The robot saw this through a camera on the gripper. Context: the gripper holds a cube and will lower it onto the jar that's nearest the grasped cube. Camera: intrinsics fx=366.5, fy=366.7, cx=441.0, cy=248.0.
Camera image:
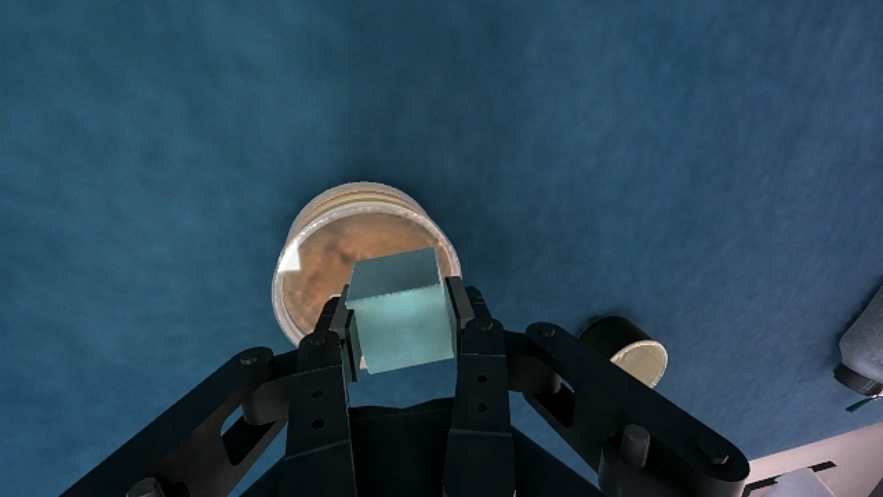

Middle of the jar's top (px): (373, 295)
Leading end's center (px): (402, 287)
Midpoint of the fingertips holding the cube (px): (405, 306)
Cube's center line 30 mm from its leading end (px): (403, 330)
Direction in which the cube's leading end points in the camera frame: [-0.10, -0.45, 0.89]
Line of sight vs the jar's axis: 31°
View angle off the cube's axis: 33°
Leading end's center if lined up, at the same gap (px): (375, 304)
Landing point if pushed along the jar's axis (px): (400, 279)

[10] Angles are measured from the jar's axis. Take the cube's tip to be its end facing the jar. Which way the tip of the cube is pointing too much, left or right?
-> It points too much to the right.

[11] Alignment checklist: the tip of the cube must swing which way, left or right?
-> left

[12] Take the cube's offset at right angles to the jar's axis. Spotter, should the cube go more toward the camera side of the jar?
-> No

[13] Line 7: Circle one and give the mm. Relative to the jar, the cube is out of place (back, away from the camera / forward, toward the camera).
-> Forward, toward the camera, 4 mm

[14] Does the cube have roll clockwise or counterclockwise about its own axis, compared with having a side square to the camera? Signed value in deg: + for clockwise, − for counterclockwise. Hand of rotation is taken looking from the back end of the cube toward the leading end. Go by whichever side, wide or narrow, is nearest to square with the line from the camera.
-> -12

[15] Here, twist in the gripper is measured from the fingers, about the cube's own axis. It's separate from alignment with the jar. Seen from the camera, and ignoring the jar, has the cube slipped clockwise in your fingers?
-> No

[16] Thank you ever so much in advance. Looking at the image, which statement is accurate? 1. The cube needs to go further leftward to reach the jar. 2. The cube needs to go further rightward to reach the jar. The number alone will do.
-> 1

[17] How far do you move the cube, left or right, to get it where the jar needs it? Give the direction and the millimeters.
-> 14 mm left
